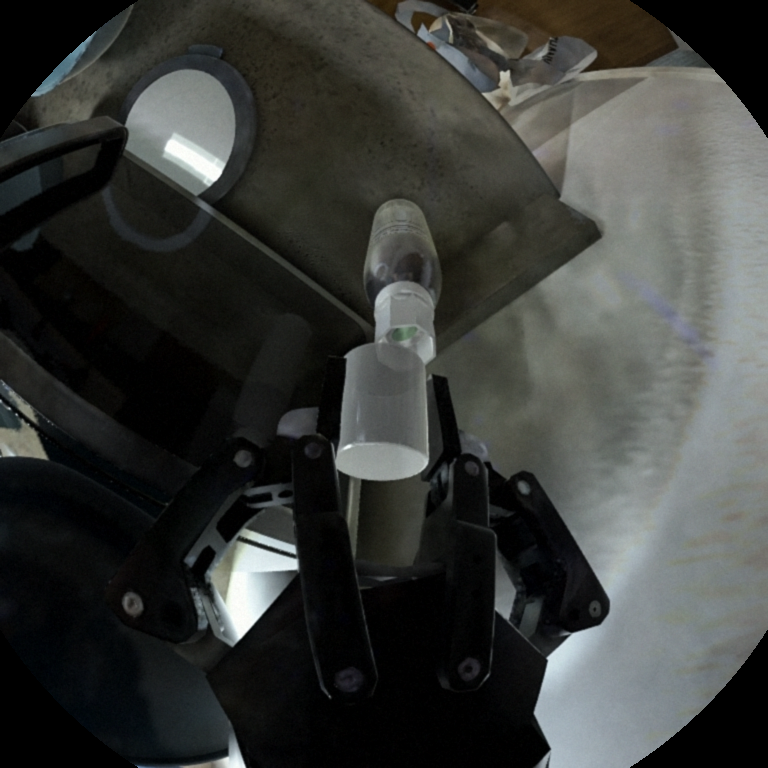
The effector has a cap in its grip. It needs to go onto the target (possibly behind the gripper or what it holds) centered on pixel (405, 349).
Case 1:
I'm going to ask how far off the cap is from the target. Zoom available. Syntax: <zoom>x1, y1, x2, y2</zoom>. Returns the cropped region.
<zoom>220, 290, 480, 550</zoom>
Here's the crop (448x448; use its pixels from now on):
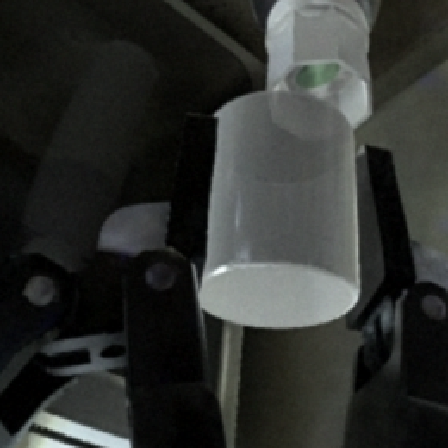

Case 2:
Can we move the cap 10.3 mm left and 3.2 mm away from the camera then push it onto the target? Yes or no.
No. That move goes the wrong way. Tilt the cap's back end 7° toward the camera, pivoting on its leading end. Shift the cap 10.3 mm right and 3.2 mm away from the camera. Then push it straight on.

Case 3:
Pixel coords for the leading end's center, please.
[279, 142]

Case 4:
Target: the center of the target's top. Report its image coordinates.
[320, 101]

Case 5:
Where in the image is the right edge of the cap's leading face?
[353, 142]

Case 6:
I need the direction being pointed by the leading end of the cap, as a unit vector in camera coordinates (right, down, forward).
[0.02, -0.79, 0.61]

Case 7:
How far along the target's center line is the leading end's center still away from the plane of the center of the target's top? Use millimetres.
19.5 mm

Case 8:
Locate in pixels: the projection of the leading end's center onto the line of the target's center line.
[322, 152]

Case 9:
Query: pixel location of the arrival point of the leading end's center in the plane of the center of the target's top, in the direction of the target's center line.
[281, 92]
